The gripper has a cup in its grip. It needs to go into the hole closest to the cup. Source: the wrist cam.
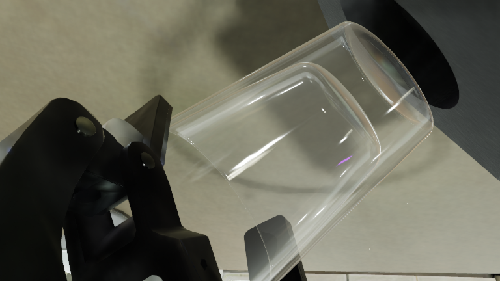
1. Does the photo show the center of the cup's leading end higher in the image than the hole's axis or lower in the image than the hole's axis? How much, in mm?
6.3 mm lower
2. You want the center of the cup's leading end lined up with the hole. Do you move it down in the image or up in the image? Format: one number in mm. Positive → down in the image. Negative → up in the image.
-6.3
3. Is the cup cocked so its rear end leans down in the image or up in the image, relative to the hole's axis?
up
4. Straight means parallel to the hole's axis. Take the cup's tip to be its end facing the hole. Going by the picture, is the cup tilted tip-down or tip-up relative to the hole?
tip-down
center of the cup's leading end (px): [385, 77]
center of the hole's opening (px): [393, 47]
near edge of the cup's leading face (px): [405, 63]
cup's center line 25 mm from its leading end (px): [329, 118]
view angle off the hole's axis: 72°
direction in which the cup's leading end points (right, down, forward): [0.79, -0.60, -0.13]
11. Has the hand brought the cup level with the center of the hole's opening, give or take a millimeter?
no
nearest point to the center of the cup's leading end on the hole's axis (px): [373, 64]
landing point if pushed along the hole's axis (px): [405, 60]
